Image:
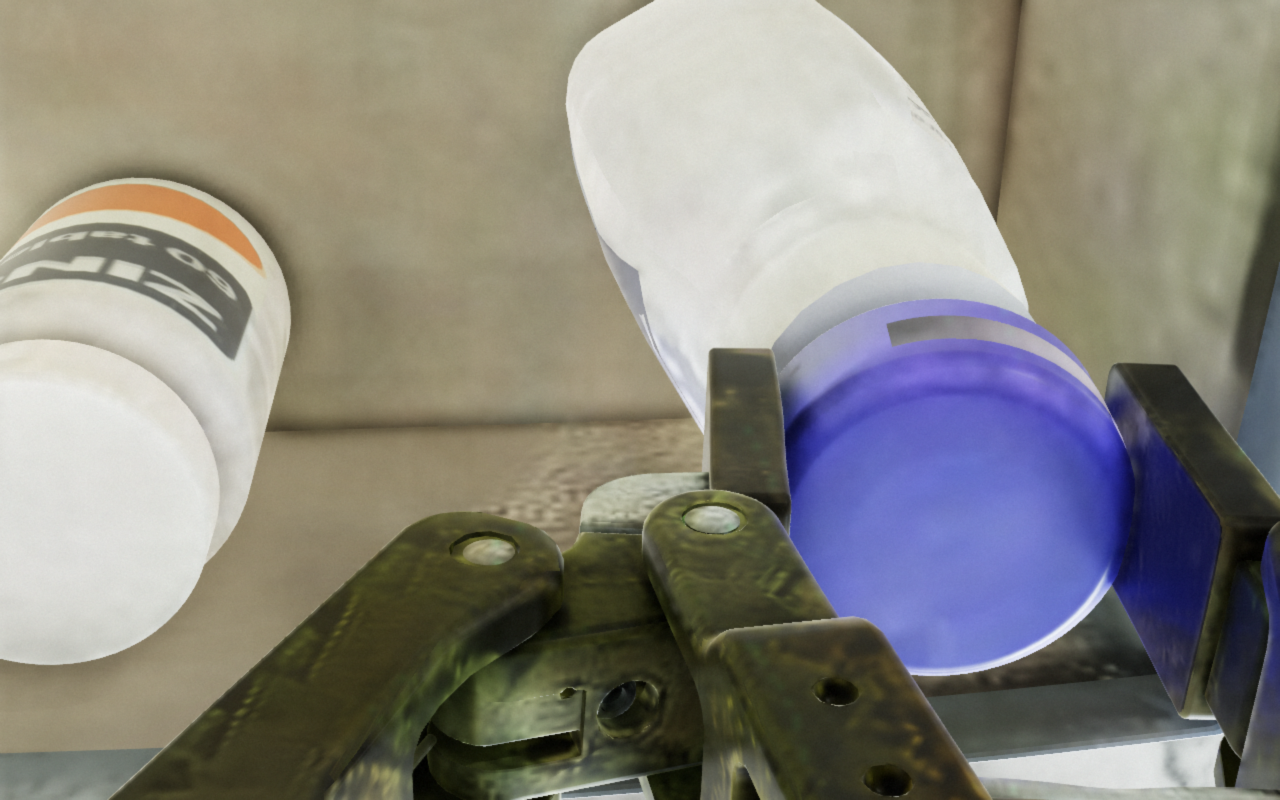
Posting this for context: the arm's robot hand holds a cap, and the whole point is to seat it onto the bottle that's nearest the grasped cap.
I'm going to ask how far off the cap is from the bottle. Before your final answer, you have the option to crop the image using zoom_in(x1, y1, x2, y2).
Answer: zoom_in(550, 200, 1130, 780)
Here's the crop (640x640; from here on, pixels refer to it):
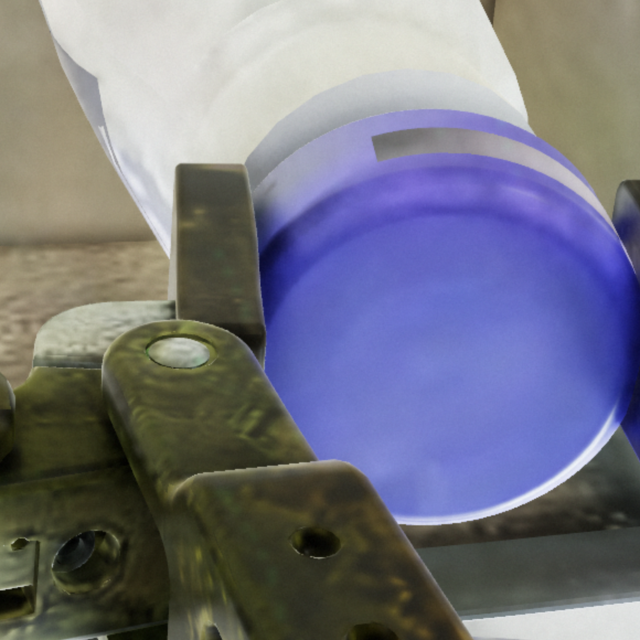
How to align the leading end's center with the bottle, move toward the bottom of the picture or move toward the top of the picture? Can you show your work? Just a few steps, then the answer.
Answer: Leading end at [413, 280], bottle at [391, 231]
Gap along the axis ≈ 5.9 mm
Pushed straight on, it lands at [397, 257]
Its miss has a component of 26.0 px toward the bottom of the picture
Scale that way ≈ 8.65 px/mm
Offset = 26.0 / 8.65 = 3.0 mm
Final answer: up
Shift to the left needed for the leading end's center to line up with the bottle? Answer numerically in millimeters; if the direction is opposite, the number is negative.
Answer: 0.9
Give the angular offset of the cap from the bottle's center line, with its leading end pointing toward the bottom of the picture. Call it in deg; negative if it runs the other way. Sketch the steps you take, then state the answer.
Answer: Leading end at [413, 280]
10 mm back along its center line: [427, 329]
If it were straight, that would be at [444, 323]
The difference has a component of 6.5 px toward the bottom of the picture
At about 9.2 px/mm, that's 6.5 / 9.2 = 0.7 mm
Its rear end leans asin(0.7 / 10) = 4° that way, so its leading end points toward the top of the picture
Final answer: -4
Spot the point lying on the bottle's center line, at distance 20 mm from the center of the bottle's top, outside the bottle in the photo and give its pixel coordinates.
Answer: [450, 314]
